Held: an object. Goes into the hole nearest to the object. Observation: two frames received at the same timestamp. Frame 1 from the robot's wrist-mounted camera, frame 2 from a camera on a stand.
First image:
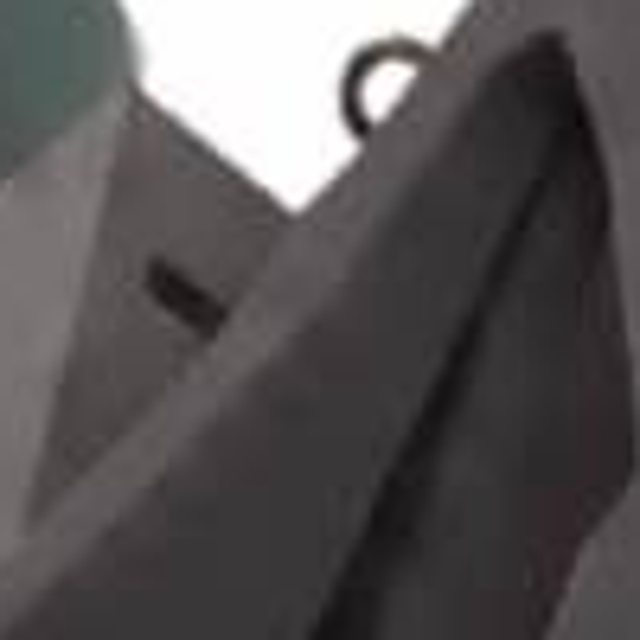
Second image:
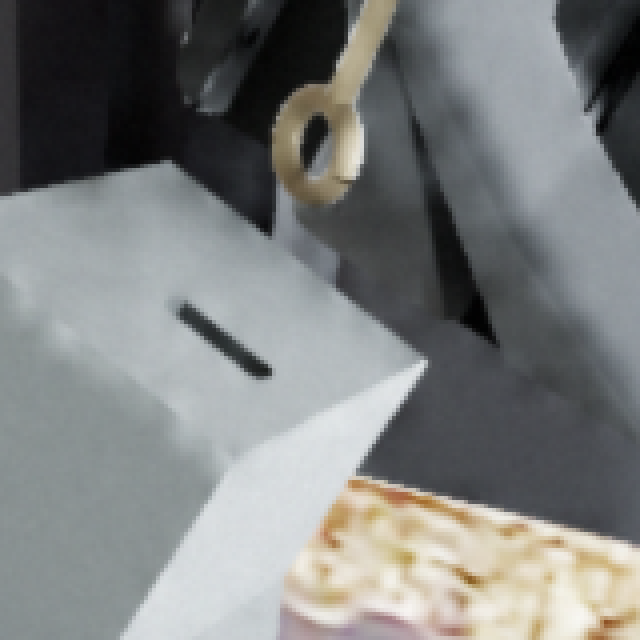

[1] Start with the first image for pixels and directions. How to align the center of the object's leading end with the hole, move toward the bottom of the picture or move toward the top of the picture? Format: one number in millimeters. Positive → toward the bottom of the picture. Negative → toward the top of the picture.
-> 2.8
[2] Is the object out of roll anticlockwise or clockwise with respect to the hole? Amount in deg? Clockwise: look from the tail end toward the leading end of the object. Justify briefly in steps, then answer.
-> Across its leading end, its midline runs from (320, 96) to (375, 173)
Matched to the hole, that would run from (318, 105) to (377, 163)
So it's rolled about 25° clockwise
Answer: clockwise, 25°
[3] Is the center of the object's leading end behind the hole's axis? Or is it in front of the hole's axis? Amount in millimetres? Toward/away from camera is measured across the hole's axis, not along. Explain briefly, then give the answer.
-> The first image: leading end at (347, 134), hole at (200, 310)
The second image: leading end at (292, 196), hole at (217, 337)
Let g be the gap along the axis, d the offset away from the first image's camera, and s the offset downward in the first image
s ≈ -2.8 mm
In the first image it looks 13.3 mm out along the axis: 0.82 g + 0.57 d + 0.01 s = 13.3
In the second image it looks 11.0 mm out along the axis: 0.92 g - 0.26 d + 0.28 s = 11.0
Solving: g = 13.8 mm, d = 3.5 mm
Answer: behind, 3.5 mm
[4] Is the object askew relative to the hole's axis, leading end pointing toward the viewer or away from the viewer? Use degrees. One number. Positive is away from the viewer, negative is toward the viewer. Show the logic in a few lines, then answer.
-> Leading end at (347, 134)
10 mm back along its center line: (461, 42)
If it were straight, that would be at (455, 46)
The difference has a component of 8.3 px away from the viewer
At about 6.28 px/mm, that's 8.3 / 6.28 = 1.3 mm
Its tail end leans asin(1.3 / 10) = 7° that way, so its leading end points toward the viewer
Answer: -7
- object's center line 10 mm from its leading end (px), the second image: (351, 71)
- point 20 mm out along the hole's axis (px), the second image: (356, 112)
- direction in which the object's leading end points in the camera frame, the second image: [-0.42, 0.76, 0.50]
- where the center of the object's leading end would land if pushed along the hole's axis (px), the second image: (196, 352)
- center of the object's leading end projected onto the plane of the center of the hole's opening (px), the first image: (203, 253)
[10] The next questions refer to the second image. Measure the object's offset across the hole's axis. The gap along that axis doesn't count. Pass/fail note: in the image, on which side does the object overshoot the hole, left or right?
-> Left
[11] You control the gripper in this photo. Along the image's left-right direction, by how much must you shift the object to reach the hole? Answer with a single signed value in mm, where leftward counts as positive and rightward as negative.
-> -0.7 mm
